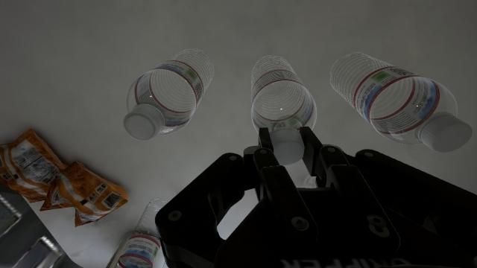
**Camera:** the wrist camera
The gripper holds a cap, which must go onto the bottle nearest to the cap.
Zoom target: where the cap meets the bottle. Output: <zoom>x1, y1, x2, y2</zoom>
<zoom>230, 70, 340, 180</zoom>
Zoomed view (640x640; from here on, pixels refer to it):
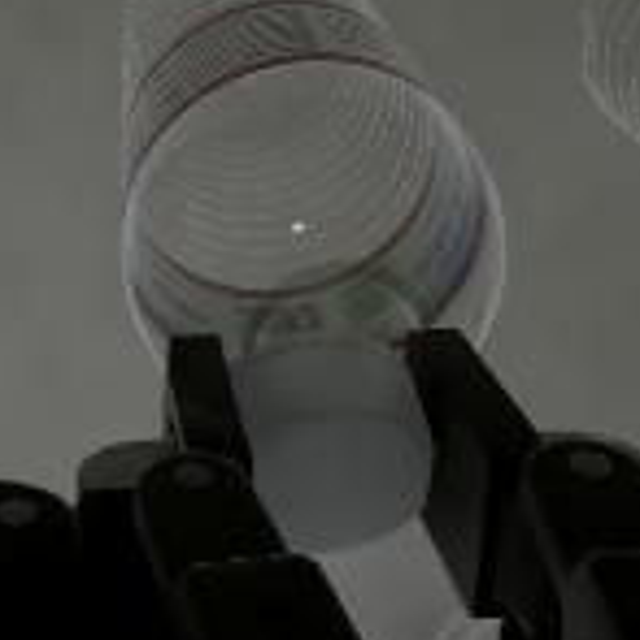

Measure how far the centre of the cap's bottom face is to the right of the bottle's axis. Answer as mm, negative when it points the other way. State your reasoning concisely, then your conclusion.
Leading end at [309, 409], bottle at [338, 354]
Gap along the axis ≈ 16.3 mm
Pushed straight on, it lands at [294, 350]
Its miss has a component of 41.7 px left
Scale that way ≈ 6.95 px/mm
Offset = 41.7 / 6.95 = 6.0 mm
So: -6.0

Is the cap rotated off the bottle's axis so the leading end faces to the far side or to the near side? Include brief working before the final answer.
If it were straight, the cap would be seen about 34° from end-on
It's seen about 43° from end-on
Its tail end leans 43 - 34 = 9° to the far side, so its leading end points to the near side
So: near side

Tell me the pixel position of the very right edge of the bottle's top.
[440, 327]

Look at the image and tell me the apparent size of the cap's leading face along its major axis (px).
213

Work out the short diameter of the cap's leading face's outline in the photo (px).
149

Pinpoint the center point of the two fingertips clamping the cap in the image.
[306, 394]

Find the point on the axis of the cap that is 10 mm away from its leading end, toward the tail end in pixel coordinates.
[321, 460]

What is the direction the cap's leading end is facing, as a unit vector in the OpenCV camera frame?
[0.00, -0.64, 0.77]

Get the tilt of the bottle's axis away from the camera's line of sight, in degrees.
32

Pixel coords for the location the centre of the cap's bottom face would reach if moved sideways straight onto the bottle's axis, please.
[357, 414]

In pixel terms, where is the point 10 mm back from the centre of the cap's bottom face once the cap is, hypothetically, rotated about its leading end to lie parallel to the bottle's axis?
[320, 451]

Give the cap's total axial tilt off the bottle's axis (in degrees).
10
